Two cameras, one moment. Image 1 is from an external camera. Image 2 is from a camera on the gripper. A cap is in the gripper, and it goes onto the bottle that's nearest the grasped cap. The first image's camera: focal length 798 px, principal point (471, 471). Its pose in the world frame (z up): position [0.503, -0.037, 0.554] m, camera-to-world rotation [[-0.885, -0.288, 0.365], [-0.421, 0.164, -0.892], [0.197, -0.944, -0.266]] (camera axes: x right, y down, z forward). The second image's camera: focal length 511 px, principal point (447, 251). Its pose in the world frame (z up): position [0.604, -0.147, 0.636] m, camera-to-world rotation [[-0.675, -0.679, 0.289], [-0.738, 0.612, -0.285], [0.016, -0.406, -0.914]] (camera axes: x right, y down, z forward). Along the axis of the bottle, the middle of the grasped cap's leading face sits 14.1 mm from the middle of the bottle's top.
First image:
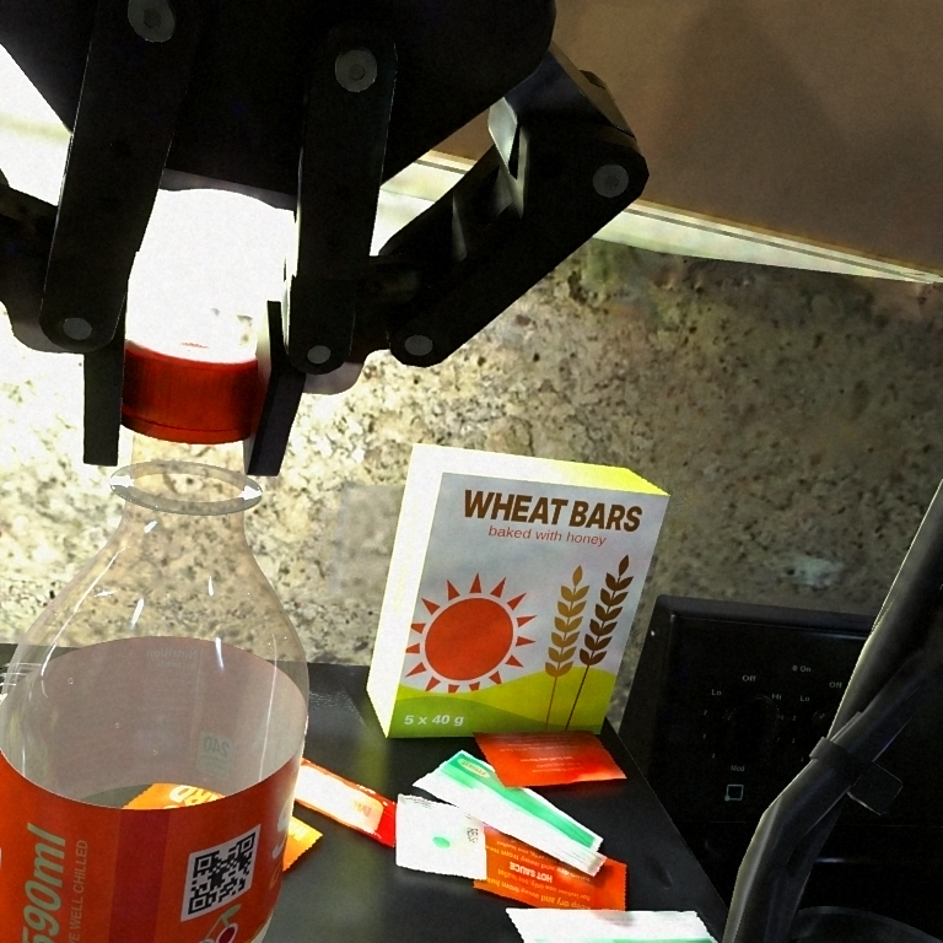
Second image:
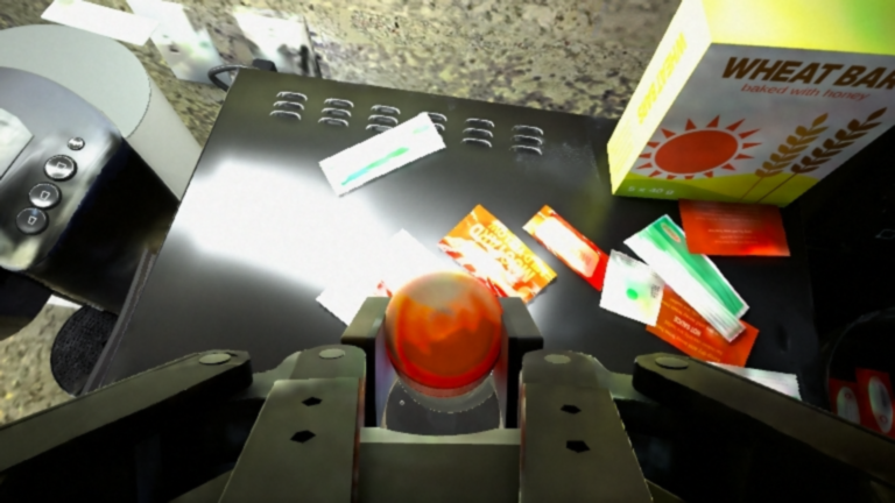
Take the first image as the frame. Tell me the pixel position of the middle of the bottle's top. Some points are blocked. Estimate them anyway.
(188, 482)

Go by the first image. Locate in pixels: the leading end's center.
(186, 421)

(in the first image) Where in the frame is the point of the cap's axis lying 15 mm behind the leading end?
(193, 356)

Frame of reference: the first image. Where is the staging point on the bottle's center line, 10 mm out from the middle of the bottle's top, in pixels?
(193, 440)

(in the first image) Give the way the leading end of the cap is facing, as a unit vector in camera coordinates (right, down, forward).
[-0.22, 0.92, 0.31]

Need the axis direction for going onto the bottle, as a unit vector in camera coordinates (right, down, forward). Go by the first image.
[-0.20, 0.94, 0.27]

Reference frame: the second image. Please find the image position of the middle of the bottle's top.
(450, 352)

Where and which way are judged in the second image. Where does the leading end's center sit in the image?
(443, 339)

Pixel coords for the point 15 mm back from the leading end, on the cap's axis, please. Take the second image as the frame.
(444, 327)

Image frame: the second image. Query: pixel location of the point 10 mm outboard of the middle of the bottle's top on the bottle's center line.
(450, 344)

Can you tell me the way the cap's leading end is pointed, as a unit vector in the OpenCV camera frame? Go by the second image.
[-0.02, 0.36, 0.93]

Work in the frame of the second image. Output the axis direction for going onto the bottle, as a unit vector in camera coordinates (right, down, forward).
[-0.02, 0.41, 0.91]

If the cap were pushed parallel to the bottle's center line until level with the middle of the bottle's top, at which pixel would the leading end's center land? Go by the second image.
(443, 351)

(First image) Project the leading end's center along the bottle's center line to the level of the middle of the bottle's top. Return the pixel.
(179, 481)

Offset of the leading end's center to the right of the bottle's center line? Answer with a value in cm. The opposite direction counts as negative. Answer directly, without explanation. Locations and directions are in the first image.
-0.20

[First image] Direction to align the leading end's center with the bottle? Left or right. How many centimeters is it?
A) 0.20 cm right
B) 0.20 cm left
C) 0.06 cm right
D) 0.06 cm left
A

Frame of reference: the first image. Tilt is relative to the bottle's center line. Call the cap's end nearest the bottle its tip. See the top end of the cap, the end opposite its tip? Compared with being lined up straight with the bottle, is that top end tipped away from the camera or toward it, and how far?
Toward the camera, 3 degrees.

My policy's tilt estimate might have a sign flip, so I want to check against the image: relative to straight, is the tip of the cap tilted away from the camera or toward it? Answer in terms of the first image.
The tip is tilted away from the camera.
